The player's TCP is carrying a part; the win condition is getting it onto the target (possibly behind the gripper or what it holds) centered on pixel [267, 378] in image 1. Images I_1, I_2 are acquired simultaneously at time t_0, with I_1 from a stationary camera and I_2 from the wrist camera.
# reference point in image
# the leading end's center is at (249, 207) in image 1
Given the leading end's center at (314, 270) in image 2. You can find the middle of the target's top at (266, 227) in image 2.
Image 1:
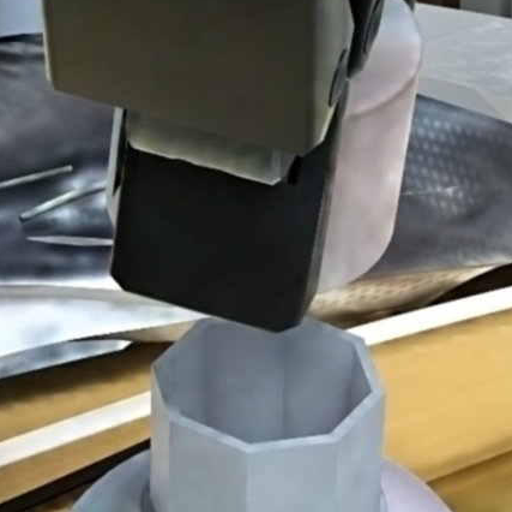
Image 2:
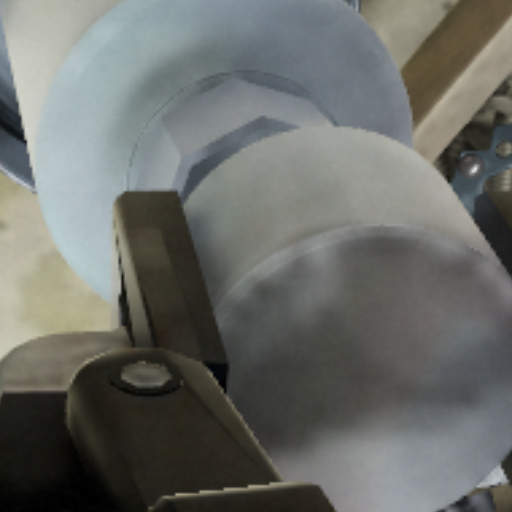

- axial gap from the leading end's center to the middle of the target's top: 23.1 mm
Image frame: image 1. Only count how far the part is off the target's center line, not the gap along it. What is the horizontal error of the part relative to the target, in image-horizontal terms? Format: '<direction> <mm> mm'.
left 2.6 mm
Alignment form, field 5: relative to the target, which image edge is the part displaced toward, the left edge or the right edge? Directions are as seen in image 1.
Left edge
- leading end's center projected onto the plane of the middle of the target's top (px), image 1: (245, 371)
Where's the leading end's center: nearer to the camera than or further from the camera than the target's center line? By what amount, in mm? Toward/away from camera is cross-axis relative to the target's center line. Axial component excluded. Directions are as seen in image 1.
1.2 mm further
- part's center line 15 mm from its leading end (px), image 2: (342, 336)
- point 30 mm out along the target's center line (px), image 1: (274, 164)
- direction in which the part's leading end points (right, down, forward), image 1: [-0.12, 0.79, 0.60]
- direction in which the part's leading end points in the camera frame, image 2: [-0.01, -0.45, 0.89]
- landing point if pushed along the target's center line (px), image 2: (272, 204)
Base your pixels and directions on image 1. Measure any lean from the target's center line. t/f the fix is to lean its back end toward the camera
false
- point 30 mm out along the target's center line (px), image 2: (321, 319)
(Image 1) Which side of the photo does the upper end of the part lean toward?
The right.
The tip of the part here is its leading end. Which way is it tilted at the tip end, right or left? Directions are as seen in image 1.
left
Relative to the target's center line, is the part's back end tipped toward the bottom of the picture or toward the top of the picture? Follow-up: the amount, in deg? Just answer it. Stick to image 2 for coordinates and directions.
6° down
